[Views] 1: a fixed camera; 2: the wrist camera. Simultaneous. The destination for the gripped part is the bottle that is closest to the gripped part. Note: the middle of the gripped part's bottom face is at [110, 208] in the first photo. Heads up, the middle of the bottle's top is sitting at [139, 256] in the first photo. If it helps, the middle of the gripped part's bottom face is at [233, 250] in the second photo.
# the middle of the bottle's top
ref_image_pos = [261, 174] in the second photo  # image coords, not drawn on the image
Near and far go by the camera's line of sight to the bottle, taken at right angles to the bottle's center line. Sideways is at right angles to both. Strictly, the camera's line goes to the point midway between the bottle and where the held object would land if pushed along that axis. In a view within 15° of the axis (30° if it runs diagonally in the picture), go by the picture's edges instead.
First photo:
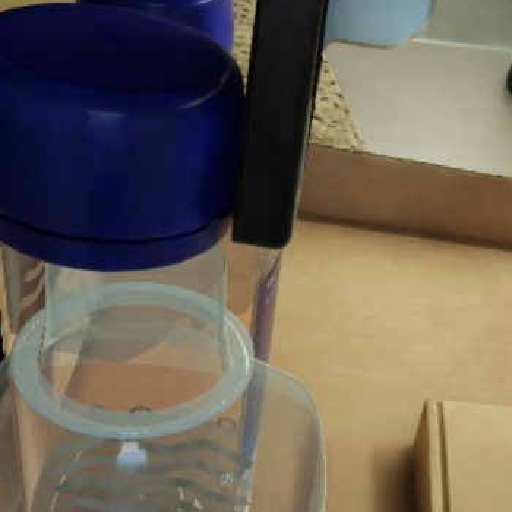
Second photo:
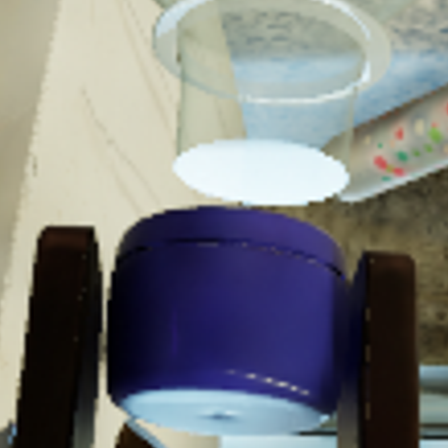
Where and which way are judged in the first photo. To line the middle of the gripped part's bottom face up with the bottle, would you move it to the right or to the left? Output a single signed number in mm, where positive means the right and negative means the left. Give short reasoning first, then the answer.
Leading end at [110, 208], bottle at [139, 256]
Gap along the axis ≈ 9.7 mm
Pushed straight on, it lands at [111, 267]
Its miss has a component of 28.0 px to the left
Scale that way ≈ 8.08 px/mm
Offset = 28.0 / 8.08 = 3.5 mm
Final answer: +3.5
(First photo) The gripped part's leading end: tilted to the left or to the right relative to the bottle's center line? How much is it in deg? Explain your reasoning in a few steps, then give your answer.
Leading end at [110, 208]
20 mm back along its center line: [112, 62]
If it were straight, that would be at [108, 67]
The difference has a component of 3.2 px to the right
At about 9.62 px/mm, that's 3.2 / 9.62 = 0.3 mm
Its back end leans asin(0.3 / 20) = 1° that way, so its leading end points to the left
Final answer: left, 1°
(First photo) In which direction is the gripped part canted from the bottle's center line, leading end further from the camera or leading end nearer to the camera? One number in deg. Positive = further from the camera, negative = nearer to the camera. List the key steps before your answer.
Leading end at [110, 208]
20 mm back along its center line: [112, 62]
If it were straight, that would be at [108, 67]
The difference has a component of 5.3 px further from the camera
At about 4.0 px/mm, that's 5.3 / 4.0 = 1.3 mm
Its back end leans asin(1.3 / 20) = 4° that way, so its leading end points nearer to the camera
Final answer: -4
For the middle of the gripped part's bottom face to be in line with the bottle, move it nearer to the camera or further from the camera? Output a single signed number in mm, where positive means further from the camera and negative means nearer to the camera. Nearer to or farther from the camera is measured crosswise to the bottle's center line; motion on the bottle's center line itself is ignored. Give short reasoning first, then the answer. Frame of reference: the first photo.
The first photo: leading end at [110, 208], bottle at [139, 256]
The second photo: leading end at [233, 250], bottle at [261, 174]
Let g be the gap along the axis, d the offset away from the first photo's camera, and s the offset to the right in the first photo
s ≈ -3.5 mm
In the first photo it looks 6.1 mm out along the axis: 0.79 g + 0.61 d + 0.01 s = 6.1
In the second photo it looks 10.2 mm out along the axis: 0.93 g - 0.36 d - 0.07 s = 10.2
Solving: g = 9.7 mm, d = -2.5 mm
Final answer: +2.5
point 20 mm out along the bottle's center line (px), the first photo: [140, 131]
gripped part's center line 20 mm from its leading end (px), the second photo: [221, 398]
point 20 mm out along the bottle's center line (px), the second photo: [249, 322]
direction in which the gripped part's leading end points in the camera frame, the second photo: [0.05, -0.93, 0.37]
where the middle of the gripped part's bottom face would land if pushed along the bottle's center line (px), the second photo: [238, 181]
